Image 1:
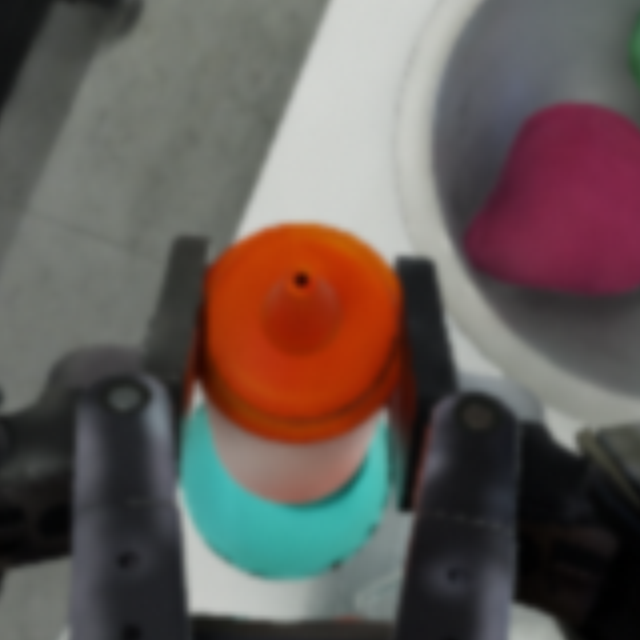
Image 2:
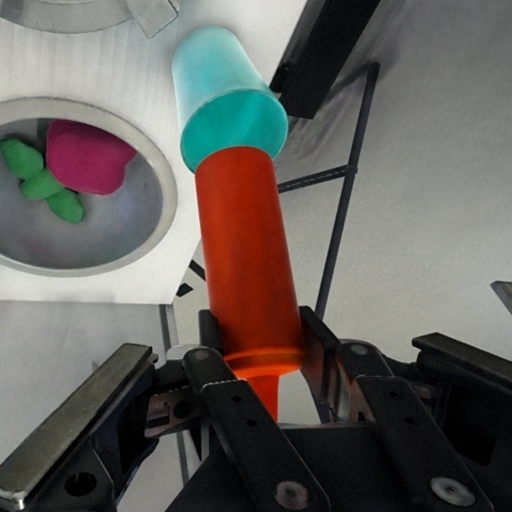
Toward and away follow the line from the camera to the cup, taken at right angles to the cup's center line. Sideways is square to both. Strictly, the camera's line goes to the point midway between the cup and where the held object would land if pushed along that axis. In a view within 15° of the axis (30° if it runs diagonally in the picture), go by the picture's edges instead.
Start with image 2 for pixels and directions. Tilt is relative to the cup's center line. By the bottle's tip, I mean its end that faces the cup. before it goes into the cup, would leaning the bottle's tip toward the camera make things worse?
yes
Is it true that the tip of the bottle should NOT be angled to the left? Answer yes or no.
no
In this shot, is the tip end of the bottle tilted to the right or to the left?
It's tilted to the right.
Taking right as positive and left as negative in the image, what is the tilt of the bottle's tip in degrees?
8°
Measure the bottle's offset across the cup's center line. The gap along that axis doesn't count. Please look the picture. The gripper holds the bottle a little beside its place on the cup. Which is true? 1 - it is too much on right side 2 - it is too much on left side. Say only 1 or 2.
2
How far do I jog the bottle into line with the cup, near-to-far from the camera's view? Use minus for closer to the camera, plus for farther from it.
-9.6 mm
